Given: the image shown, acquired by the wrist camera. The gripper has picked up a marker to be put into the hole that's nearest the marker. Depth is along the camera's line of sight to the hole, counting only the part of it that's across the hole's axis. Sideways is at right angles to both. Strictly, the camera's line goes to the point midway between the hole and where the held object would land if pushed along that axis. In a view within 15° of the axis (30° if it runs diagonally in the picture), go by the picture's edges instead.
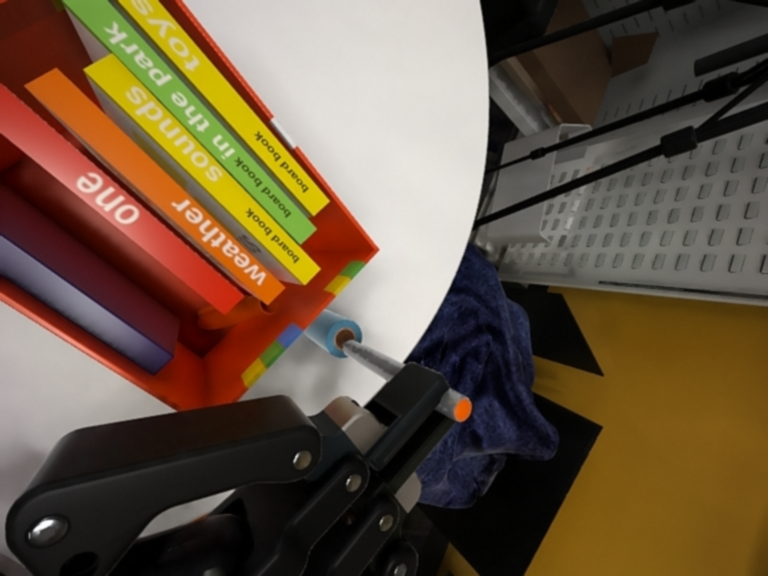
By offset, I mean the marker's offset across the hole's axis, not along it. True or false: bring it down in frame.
False
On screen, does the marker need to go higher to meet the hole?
Yes
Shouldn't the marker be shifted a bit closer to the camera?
No
